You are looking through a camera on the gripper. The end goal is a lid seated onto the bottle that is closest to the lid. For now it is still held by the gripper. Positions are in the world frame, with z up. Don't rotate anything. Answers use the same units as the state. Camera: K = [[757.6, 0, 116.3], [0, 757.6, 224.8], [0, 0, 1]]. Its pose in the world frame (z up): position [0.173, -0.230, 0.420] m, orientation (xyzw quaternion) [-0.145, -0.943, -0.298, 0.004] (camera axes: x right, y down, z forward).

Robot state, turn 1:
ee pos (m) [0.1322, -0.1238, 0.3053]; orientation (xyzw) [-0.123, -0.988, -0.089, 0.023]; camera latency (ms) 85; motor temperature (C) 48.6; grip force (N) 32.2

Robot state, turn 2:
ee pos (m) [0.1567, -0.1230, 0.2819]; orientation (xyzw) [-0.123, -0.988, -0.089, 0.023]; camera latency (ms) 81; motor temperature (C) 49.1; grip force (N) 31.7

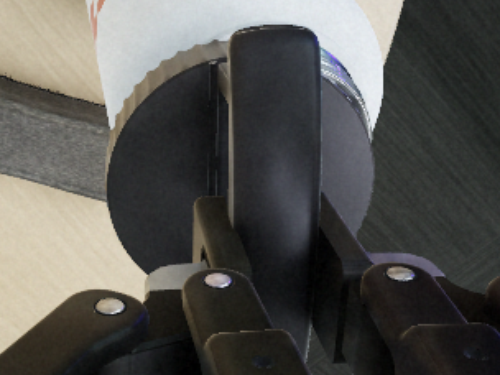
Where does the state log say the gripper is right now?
[0.1567, -0.1230, 0.2819]

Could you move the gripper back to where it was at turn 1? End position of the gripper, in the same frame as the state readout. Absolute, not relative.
[0.1322, -0.1238, 0.3053]

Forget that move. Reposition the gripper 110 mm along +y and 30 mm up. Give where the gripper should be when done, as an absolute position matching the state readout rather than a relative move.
[0.1567, -0.0130, 0.3119]
